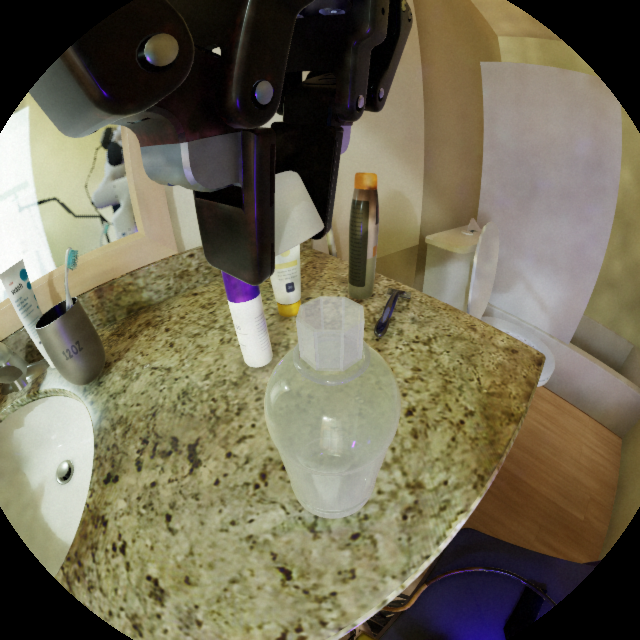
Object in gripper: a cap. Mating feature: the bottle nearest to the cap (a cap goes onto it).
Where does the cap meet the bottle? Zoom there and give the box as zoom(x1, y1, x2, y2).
zoom(180, 180, 450, 450)
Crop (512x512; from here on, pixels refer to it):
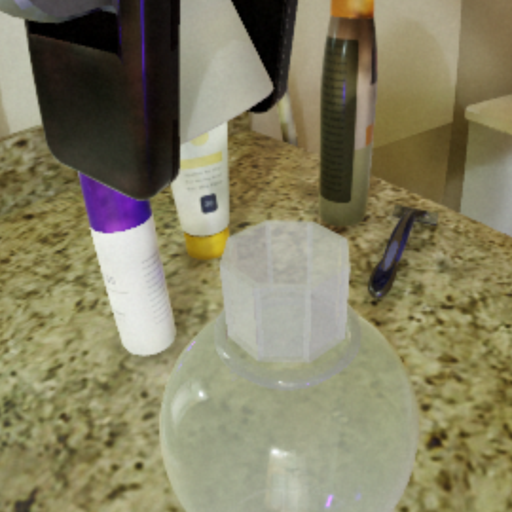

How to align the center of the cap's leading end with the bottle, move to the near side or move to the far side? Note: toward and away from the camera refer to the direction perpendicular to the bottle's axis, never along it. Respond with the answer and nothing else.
near side

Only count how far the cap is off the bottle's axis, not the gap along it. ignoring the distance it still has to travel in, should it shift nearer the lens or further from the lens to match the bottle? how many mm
nearer the lens, 6 mm

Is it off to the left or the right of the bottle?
left

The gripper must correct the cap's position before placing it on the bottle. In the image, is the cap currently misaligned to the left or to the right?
To the left

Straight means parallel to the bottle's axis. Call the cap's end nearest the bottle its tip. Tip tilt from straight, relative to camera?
7° toward the camera.

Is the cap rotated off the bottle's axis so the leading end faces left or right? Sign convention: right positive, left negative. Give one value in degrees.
+21

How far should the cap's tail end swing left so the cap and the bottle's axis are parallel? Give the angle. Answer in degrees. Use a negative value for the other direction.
-21

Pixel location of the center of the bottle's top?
(285, 251)

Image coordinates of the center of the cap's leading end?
(193, 124)

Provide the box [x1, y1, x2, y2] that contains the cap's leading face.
[116, 87, 274, 169]

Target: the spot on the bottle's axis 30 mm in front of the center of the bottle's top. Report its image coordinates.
(279, 72)

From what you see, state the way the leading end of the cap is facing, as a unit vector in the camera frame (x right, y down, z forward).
[0.40, 0.80, 0.44]

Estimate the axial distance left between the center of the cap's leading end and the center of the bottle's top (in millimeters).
21 mm

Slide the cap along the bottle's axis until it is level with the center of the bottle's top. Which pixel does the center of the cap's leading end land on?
(206, 238)
